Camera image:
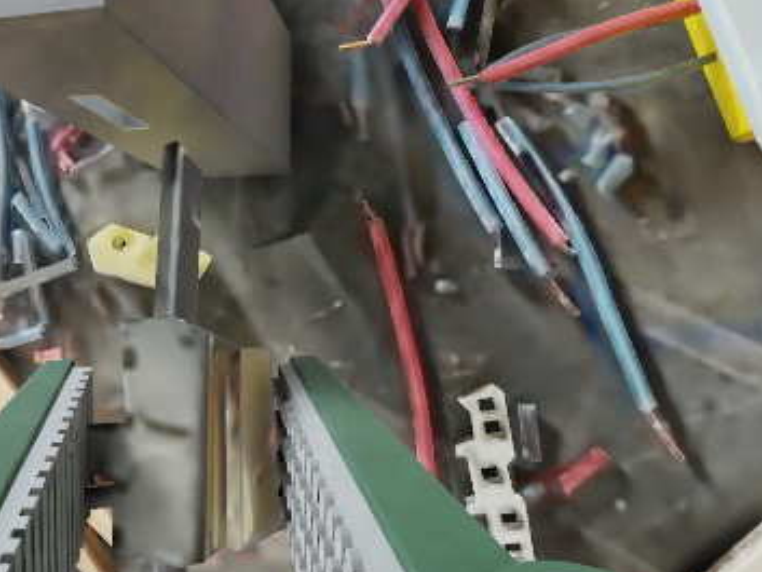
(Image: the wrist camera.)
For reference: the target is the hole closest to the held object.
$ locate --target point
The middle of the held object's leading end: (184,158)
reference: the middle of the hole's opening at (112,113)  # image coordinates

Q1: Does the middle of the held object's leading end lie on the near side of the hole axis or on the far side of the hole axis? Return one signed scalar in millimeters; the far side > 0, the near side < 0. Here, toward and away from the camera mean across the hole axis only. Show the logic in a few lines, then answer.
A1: Leading end at (184,158), hole at (112,113)
Gap along the axis ≈ 8.8 mm
Pushed straight in, it lands at (185,111)
Its miss has a component of 5.8 px to the near side
Scale that way ≈ 1.39 px/mm
Offset = 5.8 / 1.39 = 4.2 mm
Final answer: -4.2

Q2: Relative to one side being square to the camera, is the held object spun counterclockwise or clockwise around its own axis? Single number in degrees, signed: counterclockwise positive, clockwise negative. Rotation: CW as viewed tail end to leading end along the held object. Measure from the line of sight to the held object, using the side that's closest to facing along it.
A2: 15

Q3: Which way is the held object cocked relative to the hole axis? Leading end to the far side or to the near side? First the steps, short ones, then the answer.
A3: If it were straight, the held object would be seen about 78° from end-on
It's seen about 72° from end-on
Its tail end leans 78 - 72 = 6° to the near side, so its leading end points to the far side
Final answer: far side

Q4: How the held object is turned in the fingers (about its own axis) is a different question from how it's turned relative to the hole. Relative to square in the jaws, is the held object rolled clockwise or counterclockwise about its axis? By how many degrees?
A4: 15 degrees counterclockwise
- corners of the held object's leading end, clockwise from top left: (163,141), (176,140), (202,172), (190,173)
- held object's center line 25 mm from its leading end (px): (180,295)
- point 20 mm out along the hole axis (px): (108,219)
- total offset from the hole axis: 14.1 mm
